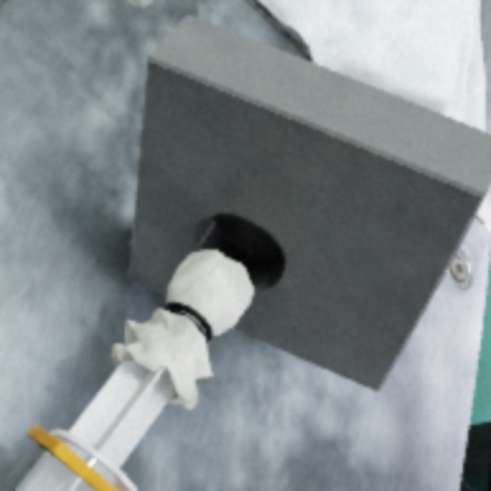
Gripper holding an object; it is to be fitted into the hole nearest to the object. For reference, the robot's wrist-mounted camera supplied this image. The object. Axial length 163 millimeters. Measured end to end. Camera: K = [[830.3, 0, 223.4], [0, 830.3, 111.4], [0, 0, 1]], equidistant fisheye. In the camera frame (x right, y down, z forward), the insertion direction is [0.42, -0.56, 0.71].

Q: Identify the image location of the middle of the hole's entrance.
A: [239, 252]
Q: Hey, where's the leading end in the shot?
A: [230, 266]
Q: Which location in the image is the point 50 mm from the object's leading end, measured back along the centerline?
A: [113, 426]
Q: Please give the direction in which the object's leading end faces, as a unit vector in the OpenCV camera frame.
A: [0.51, -0.61, 0.60]
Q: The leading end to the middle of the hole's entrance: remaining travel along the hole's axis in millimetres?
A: 3.0 mm
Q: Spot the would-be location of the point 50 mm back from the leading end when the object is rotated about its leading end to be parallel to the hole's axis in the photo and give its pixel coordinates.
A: [132, 425]
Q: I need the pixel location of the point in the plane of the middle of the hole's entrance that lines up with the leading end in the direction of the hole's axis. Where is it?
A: [235, 258]
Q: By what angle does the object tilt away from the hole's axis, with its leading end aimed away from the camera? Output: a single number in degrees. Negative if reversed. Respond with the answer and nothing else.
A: -8
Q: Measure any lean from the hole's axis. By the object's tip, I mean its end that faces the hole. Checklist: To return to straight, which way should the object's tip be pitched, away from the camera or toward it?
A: The tip should be pitched 8° away from the camera.
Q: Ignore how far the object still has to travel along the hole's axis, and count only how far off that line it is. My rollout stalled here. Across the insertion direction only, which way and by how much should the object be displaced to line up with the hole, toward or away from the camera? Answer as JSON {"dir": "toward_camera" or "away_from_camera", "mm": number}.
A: {"dir": "toward_camera", "mm": 2.8}
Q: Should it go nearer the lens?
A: Yes
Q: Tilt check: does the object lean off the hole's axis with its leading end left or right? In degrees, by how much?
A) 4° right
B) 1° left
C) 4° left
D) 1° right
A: A
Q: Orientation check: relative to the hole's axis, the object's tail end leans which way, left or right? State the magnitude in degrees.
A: left, 4°
